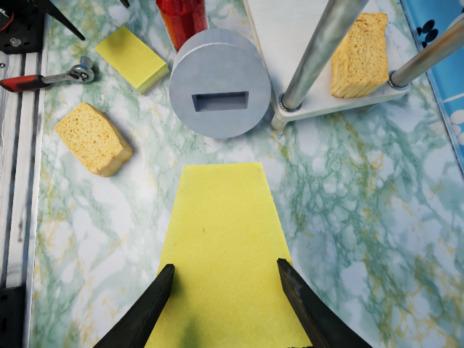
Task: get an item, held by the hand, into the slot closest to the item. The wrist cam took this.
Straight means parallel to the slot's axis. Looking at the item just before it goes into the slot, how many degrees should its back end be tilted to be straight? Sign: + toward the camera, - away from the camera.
-13°

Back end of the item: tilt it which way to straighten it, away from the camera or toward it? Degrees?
Away from the camera, 13°

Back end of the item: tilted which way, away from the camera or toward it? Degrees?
Toward the camera, 13°
